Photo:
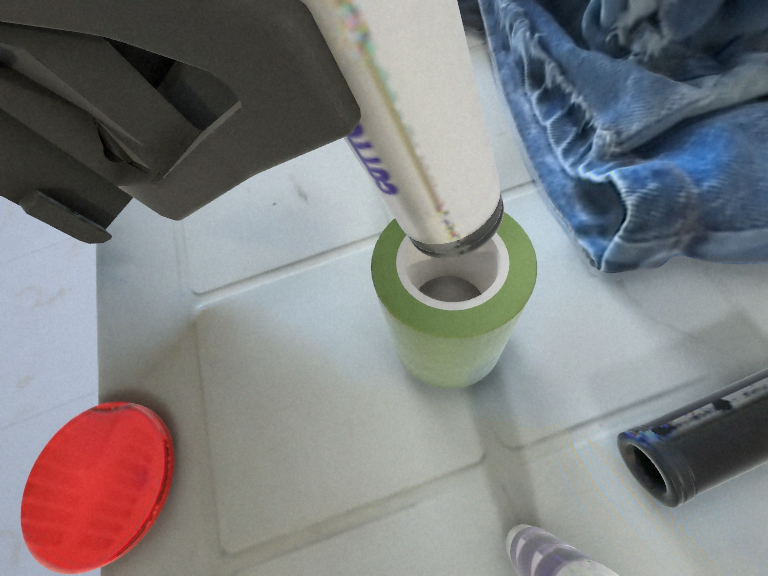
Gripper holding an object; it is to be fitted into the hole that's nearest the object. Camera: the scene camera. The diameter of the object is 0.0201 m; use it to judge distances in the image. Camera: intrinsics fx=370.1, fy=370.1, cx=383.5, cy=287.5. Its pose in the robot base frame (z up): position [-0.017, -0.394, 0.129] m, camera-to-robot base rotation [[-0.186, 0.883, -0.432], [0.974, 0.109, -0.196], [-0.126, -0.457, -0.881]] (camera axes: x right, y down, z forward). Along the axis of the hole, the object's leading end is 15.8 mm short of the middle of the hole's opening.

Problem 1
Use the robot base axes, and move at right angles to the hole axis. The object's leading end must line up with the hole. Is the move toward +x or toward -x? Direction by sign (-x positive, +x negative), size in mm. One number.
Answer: -0.2

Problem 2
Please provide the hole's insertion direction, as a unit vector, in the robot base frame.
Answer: [0.00, 0.00, -1.00]

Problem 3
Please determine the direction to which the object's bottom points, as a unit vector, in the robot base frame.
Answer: [-0.03, 0.29, -0.96]

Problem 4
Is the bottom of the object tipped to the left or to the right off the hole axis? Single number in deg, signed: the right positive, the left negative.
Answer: 17

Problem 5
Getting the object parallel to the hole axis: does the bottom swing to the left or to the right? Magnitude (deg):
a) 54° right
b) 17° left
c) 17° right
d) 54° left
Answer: b

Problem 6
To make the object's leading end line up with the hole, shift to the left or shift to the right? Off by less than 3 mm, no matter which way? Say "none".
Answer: none

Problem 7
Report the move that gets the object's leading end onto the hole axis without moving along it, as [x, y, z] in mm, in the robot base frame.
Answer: [0.2, 0.0, 0.0]

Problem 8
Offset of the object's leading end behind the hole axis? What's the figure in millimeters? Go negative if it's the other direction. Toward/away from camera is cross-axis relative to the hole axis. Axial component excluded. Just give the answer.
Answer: 0.2
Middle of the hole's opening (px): (451, 259)
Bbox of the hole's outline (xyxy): [404, 221, 500, 302]
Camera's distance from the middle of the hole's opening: 9.1 cm
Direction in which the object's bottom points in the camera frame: [0.41, 0.45, 0.80]
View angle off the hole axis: 32°
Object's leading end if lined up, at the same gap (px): (454, 218)
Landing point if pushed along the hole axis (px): (451, 258)
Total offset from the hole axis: 0.2 mm
